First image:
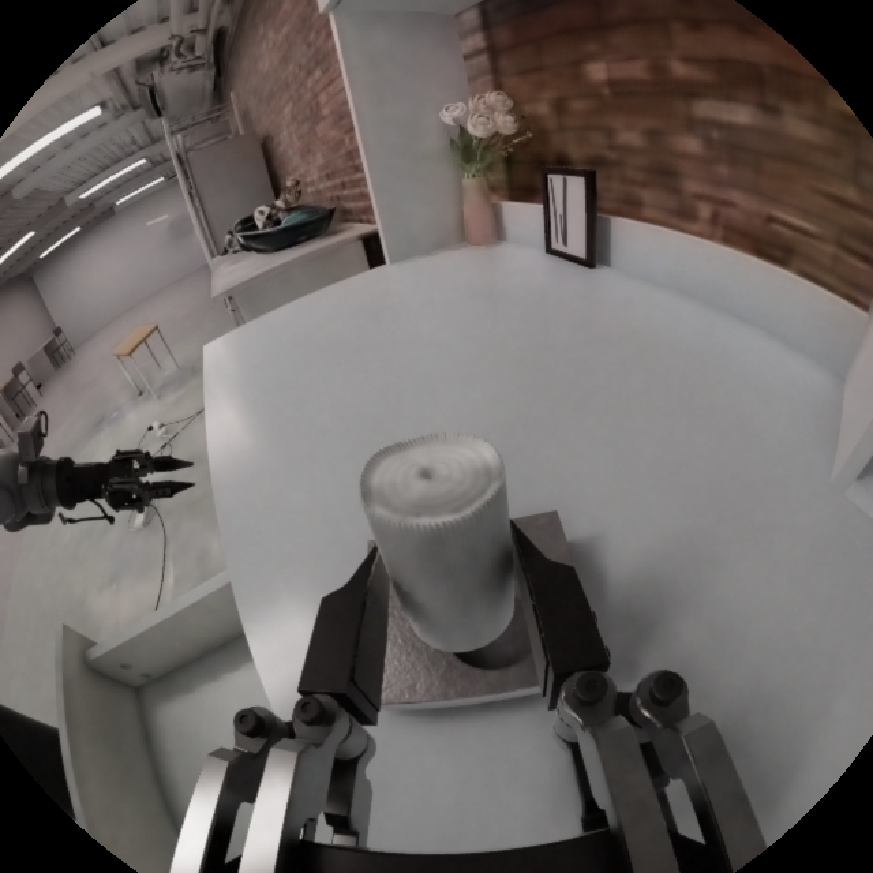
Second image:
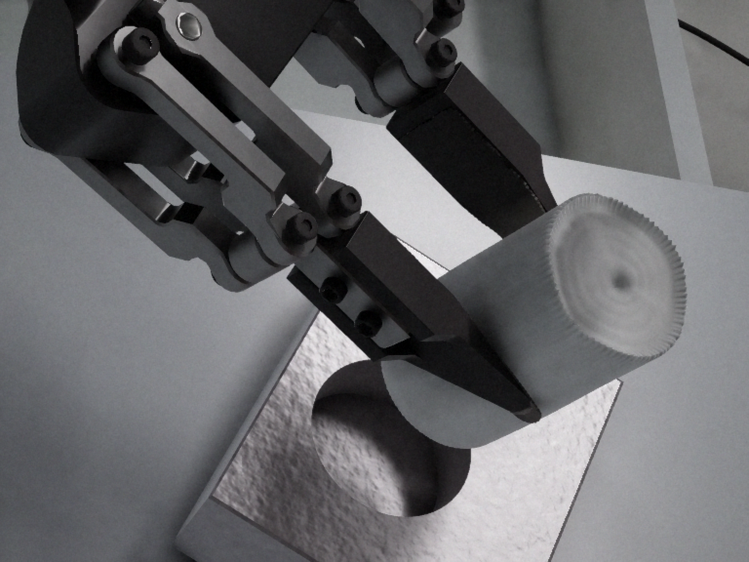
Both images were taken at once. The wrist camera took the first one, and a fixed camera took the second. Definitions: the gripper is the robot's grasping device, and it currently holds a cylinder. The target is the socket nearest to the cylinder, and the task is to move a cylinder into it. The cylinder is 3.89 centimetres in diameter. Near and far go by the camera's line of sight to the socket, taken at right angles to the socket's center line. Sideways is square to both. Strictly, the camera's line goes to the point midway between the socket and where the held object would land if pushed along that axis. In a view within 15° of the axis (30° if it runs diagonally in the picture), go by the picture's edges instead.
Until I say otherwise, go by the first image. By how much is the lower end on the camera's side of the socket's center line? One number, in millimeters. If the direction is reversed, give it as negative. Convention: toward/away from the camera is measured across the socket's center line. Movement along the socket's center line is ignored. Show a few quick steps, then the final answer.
The first image: lower end at [461, 607], socket at [492, 620]
The second image: lower end at [445, 372], socket at [392, 436]
Let g be the gap along the axis, d the offset away from the first image's camera, and s the offset to the right in the first image
s ≈ -10.4 mm
In the first image it looks 6.0 mm out along the axis: 0.3 g + 0.95 d + 0.11 s = 6.0
In the second image it looks 19.1 mm out along the axis: 0.56 g + 0.23 d - 0.8 s = 19.1
Solving: g = 18.6 mm, d = 1.7 mm
Final answer: -1.7
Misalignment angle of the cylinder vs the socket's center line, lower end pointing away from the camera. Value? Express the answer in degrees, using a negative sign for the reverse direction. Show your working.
If it were straight, the cylinder would be seen about 20° from end-on
It's seen about 32° from end-on
Its upper end leans 32 - 20 = 12° further from the camera, so its lower end points nearer to the camera
Final answer: -12
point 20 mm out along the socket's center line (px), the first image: [490, 604]
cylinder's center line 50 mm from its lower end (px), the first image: [437, 508]
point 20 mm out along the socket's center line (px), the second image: [426, 400]
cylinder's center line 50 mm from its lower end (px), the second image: [581, 295]
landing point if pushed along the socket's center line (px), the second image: [413, 406]
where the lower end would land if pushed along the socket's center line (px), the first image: [465, 622]
